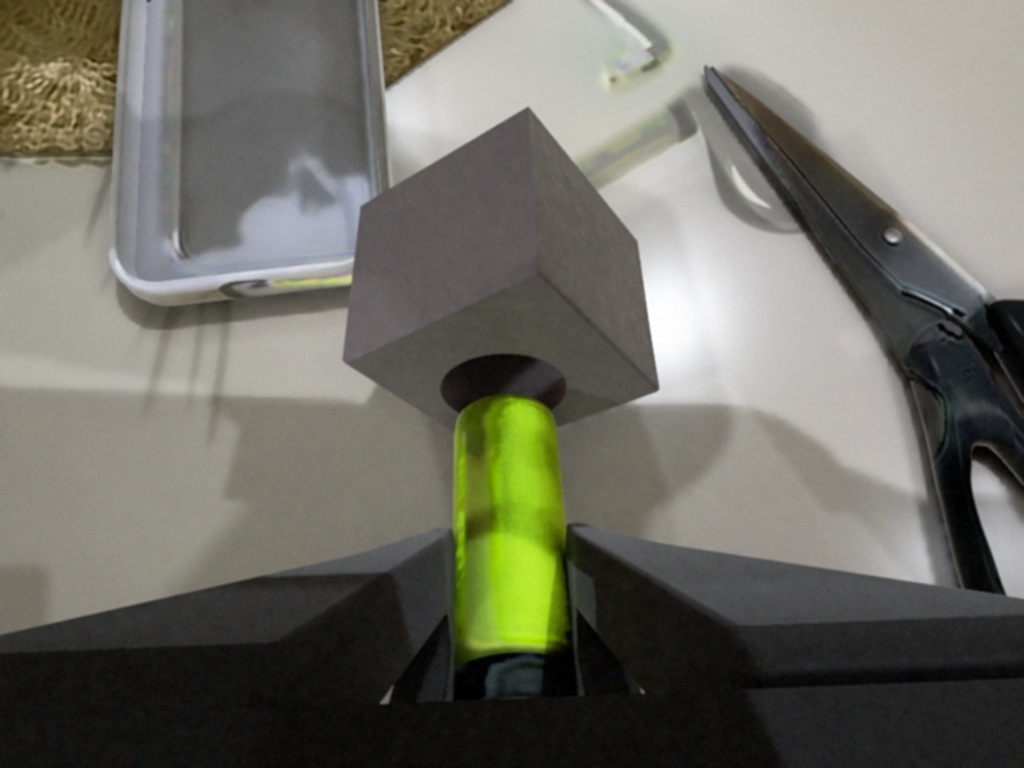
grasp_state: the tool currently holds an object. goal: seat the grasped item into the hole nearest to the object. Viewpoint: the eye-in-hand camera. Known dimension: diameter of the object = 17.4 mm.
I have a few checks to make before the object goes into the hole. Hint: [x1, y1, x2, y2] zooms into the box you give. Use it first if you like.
[230, 208, 790, 768]
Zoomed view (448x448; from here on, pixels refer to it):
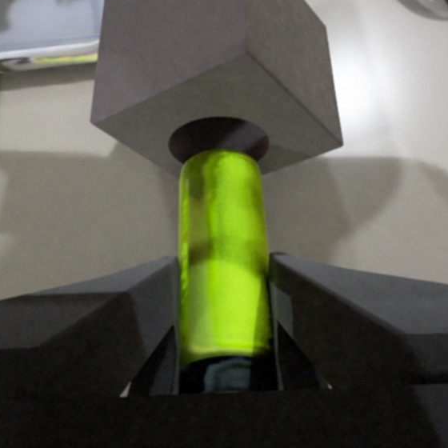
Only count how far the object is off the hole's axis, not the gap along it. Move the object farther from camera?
No
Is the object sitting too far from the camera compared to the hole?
Yes
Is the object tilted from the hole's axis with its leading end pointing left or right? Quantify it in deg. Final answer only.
left, 1 degree
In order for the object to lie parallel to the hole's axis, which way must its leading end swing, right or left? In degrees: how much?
right, 1 degree
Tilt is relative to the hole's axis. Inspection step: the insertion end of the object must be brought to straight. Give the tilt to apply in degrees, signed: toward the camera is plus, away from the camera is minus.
6°
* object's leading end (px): (220, 170)
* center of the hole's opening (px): (218, 145)
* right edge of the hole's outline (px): (269, 144)
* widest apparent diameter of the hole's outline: 101 px
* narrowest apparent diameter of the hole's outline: 55 px
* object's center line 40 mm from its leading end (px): (226, 356)
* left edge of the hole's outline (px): (168, 146)
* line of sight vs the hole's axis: 57 degrees
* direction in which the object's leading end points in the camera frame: [-0.03, -0.77, 0.63]
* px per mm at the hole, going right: 4.7
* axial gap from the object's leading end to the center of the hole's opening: 5 mm
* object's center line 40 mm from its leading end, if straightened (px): (224, 364)
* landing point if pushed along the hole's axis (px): (220, 152)
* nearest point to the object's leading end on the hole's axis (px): (219, 164)
